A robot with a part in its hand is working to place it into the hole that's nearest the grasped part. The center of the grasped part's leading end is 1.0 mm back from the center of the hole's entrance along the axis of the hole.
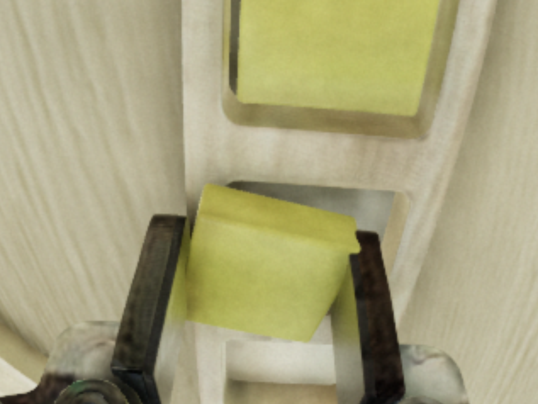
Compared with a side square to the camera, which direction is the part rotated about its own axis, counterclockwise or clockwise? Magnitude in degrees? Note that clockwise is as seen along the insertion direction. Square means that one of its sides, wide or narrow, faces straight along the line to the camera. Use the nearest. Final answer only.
Clockwise, 13.1°
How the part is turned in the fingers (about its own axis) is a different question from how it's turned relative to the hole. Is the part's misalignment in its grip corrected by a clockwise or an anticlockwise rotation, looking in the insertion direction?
Anticlockwise
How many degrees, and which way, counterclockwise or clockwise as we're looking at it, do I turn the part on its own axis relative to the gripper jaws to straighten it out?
11.7 degrees counterclockwise
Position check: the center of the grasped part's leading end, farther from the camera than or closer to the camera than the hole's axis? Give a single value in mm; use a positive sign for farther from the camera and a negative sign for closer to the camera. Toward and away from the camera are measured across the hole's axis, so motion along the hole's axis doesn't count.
-2.7
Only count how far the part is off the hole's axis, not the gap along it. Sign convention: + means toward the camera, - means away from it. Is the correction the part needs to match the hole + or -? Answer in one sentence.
The correction is -.
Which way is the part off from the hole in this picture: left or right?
left
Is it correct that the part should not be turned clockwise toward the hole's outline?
Yes
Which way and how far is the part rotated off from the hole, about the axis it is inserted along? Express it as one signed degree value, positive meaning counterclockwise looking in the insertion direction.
-11.7°
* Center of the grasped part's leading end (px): x=262, y=252
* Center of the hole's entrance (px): x=309, y=258
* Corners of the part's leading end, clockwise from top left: x=205, y=179, x=357, y=215, x=307, y=309, x=180, y=283
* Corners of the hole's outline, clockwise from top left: x=220, y=179, x=415, y=192, x=376, y=317, x=219, y=309
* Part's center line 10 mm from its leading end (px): x=260, y=287
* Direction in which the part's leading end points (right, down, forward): [0.02, -0.59, 0.81]
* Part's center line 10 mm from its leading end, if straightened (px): x=261, y=285
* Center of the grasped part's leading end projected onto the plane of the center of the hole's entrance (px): x=262, y=249
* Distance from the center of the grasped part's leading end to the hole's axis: 10.5 mm
